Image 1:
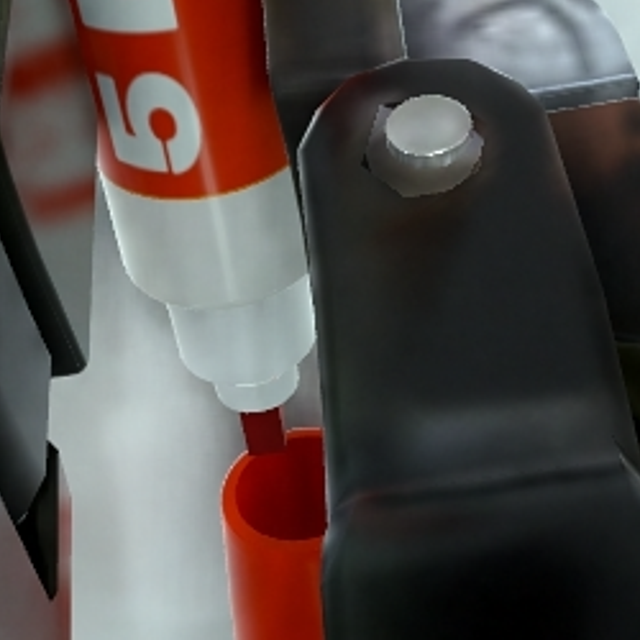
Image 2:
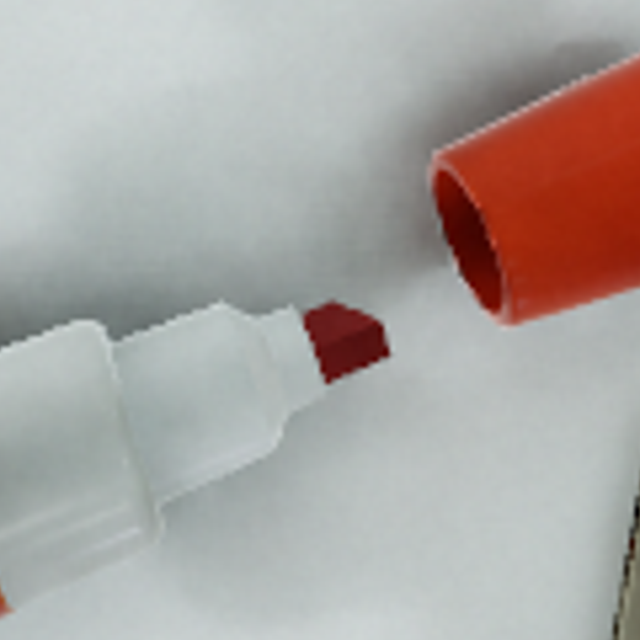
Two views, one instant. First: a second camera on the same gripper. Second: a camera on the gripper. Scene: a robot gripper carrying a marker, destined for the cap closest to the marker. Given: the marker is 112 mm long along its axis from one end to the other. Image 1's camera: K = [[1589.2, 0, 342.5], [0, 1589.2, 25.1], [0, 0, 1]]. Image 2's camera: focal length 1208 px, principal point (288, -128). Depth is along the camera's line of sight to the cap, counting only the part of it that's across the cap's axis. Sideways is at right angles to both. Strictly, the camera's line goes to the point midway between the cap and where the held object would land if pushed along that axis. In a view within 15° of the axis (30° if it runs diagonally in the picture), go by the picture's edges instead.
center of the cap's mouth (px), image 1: (302, 486)
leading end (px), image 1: (267, 441)
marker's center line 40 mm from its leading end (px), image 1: (184, 32)
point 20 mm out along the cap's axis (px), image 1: (270, 315)
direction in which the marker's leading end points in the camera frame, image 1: [0.12, 0.86, 0.50]
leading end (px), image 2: (379, 328)
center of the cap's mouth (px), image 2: (467, 239)
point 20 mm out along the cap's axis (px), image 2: (238, 333)
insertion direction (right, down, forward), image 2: [0.93, -0.29, 0.24]
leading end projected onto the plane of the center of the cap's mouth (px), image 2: (493, 280)
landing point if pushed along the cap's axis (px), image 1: (283, 522)
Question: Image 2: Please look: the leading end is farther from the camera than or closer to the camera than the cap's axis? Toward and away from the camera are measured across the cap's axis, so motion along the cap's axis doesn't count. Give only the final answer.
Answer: closer
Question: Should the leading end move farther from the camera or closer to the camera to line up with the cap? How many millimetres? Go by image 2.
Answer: farther, 2.2 mm
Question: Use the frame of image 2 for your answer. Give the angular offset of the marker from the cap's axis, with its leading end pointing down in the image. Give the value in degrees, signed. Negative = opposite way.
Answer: 0.0
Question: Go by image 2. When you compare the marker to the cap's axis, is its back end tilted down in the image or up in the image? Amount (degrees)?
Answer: 0.0 degrees
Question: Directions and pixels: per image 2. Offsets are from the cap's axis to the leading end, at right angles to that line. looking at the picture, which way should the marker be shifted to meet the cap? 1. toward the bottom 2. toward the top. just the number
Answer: 2
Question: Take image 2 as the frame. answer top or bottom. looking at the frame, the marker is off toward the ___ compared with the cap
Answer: bottom
